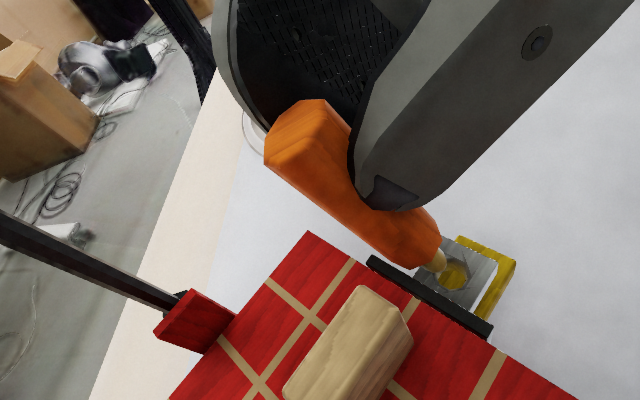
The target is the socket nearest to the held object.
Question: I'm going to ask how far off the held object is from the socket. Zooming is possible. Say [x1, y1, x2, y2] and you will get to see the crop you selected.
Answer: [360, 180, 500, 320]
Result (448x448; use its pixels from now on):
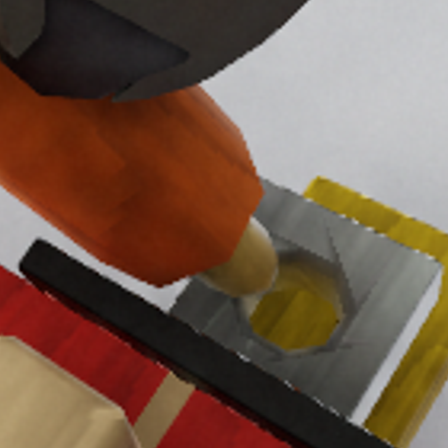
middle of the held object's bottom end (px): (257, 276)
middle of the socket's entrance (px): (292, 300)
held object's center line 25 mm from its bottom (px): (110, 143)
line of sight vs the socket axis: 23 deg
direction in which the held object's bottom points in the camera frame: [0.62, 0.49, 0.62]
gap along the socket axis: 1.2 mm
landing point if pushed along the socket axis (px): (257, 282)
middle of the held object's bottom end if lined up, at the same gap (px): (291, 295)
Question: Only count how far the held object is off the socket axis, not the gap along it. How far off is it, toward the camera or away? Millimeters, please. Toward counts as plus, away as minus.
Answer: -1.7 mm
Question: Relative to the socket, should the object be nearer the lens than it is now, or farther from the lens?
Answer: Nearer
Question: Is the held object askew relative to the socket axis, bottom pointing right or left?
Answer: right
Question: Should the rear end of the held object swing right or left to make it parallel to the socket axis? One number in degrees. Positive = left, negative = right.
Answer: -19
